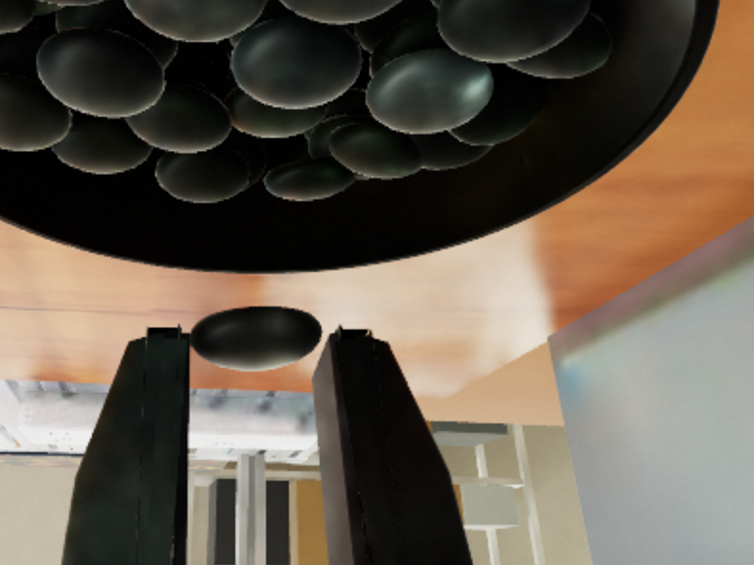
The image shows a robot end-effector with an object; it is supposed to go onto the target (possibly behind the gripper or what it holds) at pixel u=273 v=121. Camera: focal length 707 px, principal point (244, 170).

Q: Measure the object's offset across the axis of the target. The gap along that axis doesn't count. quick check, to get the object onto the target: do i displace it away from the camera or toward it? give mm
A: away from the camera, 2.1 mm

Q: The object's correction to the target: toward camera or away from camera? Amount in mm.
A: Away from camera, 2.1 mm.

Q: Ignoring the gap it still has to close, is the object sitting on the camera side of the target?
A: Yes

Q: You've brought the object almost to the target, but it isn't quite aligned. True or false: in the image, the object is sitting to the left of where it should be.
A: True

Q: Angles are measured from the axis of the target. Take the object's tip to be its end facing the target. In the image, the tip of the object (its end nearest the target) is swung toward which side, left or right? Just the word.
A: left

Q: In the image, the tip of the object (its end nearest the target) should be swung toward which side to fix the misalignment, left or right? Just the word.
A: right

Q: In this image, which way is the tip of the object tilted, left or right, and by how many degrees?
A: Left, 4 degrees
